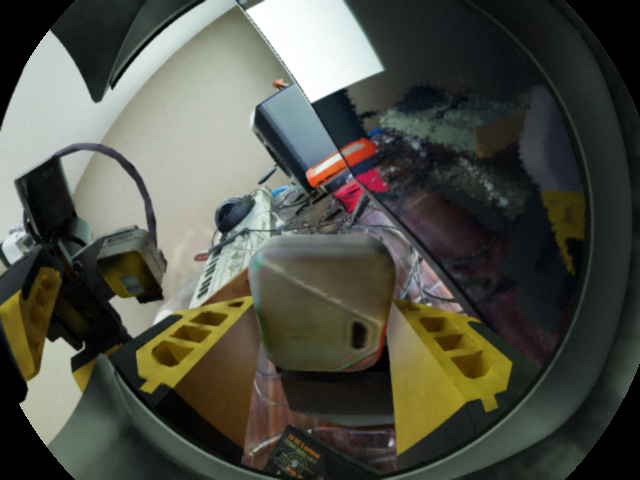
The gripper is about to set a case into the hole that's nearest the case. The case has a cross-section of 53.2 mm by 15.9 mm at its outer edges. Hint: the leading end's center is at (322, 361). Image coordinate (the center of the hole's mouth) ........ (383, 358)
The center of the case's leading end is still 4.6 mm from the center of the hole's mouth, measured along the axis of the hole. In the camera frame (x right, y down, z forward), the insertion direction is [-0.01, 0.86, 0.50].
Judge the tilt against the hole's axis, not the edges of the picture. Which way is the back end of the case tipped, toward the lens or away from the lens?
Away from the lens

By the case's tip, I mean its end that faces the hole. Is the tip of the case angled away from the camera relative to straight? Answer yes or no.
no

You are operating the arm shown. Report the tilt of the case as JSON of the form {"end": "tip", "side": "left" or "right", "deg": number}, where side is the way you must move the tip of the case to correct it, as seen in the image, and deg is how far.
{"end": "tip", "side": "left", "deg": 3}

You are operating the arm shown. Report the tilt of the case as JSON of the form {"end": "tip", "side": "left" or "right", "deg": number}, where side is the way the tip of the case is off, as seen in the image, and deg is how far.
{"end": "tip", "side": "right", "deg": 3}

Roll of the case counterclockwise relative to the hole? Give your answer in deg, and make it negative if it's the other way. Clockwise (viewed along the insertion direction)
3

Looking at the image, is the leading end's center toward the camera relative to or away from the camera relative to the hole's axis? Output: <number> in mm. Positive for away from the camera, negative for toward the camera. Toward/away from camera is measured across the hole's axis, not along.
-12.1

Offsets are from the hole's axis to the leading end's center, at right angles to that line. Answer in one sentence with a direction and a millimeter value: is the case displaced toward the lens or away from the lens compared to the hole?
It is displaced 12.1 mm toward the lens.

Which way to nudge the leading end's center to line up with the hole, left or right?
right

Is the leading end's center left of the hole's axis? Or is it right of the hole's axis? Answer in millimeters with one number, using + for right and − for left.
-30.0
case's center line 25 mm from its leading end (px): (322, 325)
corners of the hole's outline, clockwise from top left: (333, 344), (427, 344), (433, 369), (331, 370)
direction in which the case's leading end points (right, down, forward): [0.01, 0.93, 0.38]
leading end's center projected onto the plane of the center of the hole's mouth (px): (322, 366)
